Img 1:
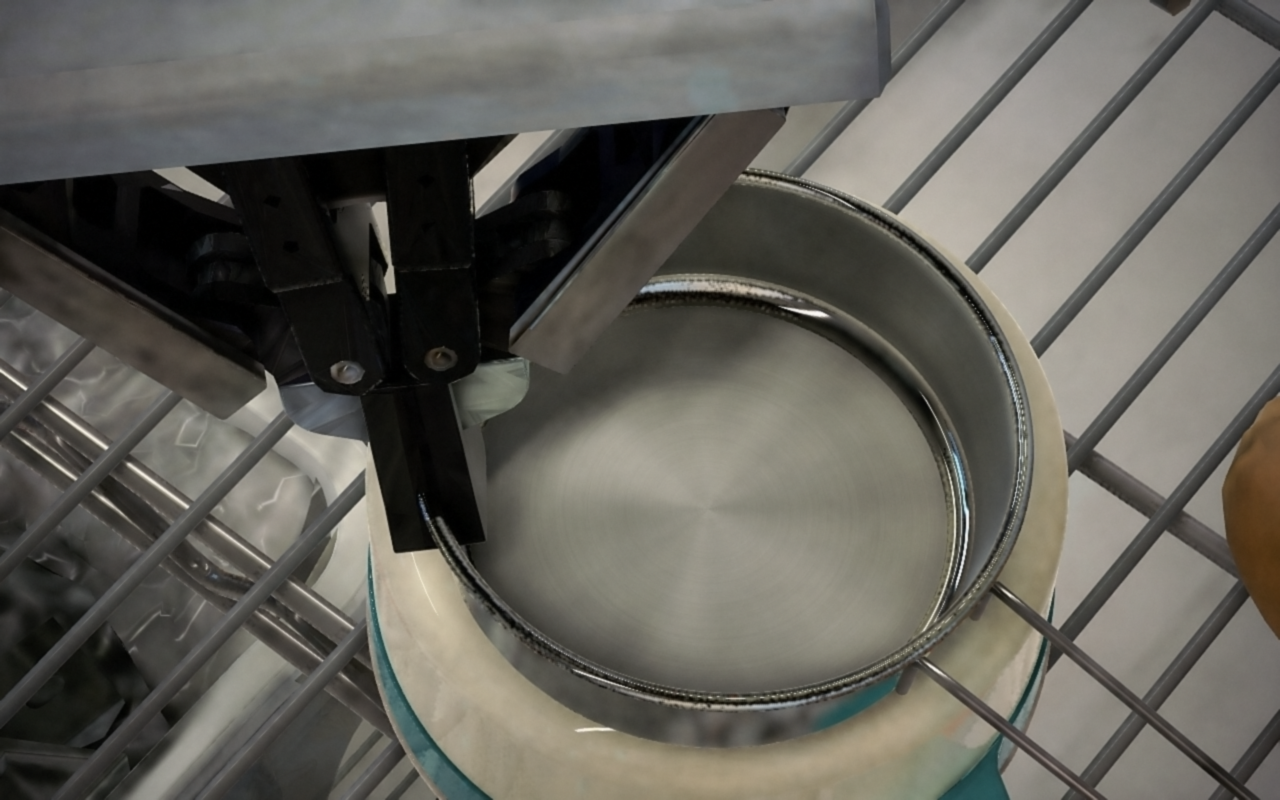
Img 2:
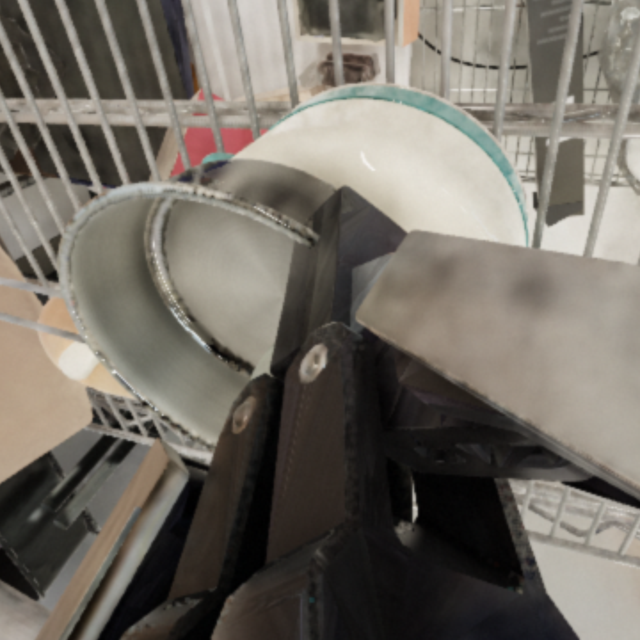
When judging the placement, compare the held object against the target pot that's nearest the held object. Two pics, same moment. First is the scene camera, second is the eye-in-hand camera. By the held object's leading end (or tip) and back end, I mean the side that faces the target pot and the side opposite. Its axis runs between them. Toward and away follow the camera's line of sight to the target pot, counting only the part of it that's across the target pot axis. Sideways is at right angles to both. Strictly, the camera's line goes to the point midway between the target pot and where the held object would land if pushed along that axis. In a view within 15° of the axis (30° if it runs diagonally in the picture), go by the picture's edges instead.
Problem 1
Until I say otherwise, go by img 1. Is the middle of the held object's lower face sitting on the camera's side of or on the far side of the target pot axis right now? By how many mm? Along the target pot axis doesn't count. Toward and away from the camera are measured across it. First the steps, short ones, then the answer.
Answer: Img 1: leading end at (707, 513), target pot at (719, 444)
Img 2: leading end at (284, 292), target pot at (339, 313)
Let g be the gap along the axis, d the offset away from img 1's camera, and s the offset to the right in img 1
s ≈ -1.3 mm
In img 1 it looks -11.5 mm out along the axis: 0.49 g + 0.87 d = -11.5
In img 2 it looks 1.6 mm out along the axis: 0.71 g + 0.36 d + 0.61 s = 1.6
Solving: g = 14.1 mm, d = -21.2 mm
Answer: 21.2 mm to the camera's side
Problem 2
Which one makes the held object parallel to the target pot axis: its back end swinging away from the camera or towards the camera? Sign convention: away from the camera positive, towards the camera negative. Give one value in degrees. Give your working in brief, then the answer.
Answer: If it were straight, the held object would be seen about 28° from end-on
It's seen about 29° from end-on
Its back end leans 29 - 28 = 1° away from the camera, so its leading end points towards the camera
Answer: -1
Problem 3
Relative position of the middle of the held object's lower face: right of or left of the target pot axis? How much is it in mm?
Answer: 1.3 mm left
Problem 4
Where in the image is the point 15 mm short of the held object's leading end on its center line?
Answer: (714, 468)
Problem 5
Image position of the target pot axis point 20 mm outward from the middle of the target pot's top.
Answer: (723, 385)
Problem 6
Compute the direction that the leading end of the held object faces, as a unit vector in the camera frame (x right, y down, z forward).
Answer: [-0.07, 0.51, 0.86]
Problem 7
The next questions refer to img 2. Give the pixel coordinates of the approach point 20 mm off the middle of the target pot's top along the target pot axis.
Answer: (318, 356)
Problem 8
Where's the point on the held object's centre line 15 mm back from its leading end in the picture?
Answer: (260, 328)
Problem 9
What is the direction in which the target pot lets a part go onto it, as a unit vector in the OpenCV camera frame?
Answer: [0.27, -0.52, 0.81]
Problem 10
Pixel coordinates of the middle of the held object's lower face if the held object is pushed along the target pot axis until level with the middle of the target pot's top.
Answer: (302, 266)
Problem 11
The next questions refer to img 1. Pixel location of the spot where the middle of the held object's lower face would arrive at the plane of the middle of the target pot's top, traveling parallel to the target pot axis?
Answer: (704, 552)
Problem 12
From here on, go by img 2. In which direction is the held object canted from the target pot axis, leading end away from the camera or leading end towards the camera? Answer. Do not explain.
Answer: Towards
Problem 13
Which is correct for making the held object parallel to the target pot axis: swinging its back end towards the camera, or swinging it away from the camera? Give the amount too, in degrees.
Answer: 3° towards
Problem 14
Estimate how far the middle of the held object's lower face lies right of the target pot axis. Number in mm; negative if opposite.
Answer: -18.3
